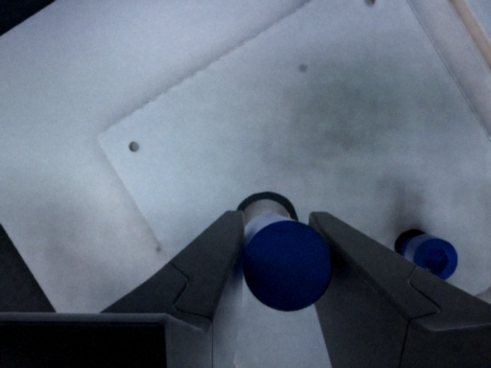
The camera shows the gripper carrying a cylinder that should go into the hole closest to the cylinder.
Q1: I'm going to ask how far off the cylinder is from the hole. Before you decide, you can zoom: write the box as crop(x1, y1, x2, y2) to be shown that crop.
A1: crop(220, 160, 380, 320)
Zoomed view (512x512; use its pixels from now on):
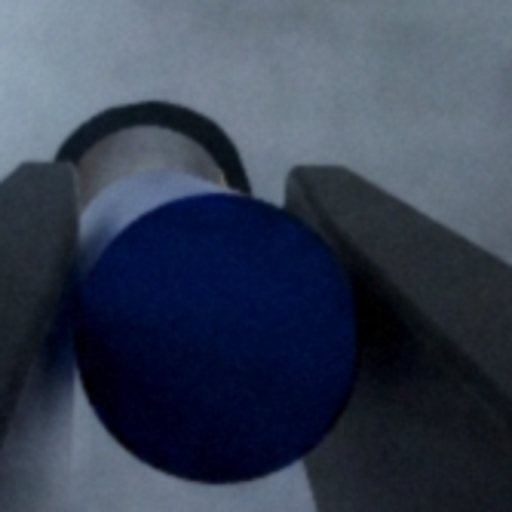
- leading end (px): (159, 259)
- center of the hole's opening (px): (146, 208)
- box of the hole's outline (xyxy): [64, 125, 229, 290]
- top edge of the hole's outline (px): (146, 125)
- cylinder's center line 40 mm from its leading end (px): (200, 314)
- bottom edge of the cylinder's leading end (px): (160, 350)
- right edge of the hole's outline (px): (230, 208)
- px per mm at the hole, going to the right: 9.7
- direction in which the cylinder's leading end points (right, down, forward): [-0.01, 0.04, 1.00]
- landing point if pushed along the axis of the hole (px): (154, 226)
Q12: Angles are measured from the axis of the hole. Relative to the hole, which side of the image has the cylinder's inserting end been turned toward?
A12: Left
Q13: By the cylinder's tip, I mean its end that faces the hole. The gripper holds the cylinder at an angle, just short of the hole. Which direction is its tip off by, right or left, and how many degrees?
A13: Left, 2 degrees
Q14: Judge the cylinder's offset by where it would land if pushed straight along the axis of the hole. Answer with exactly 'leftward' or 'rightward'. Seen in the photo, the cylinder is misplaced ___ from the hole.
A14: rightward
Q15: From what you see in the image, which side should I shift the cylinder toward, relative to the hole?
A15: The left
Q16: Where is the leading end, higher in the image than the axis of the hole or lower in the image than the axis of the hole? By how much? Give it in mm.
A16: lower, 2 mm
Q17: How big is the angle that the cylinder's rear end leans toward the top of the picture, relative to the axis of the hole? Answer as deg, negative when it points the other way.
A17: 5
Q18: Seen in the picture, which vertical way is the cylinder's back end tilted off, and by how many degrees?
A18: Up, 5°
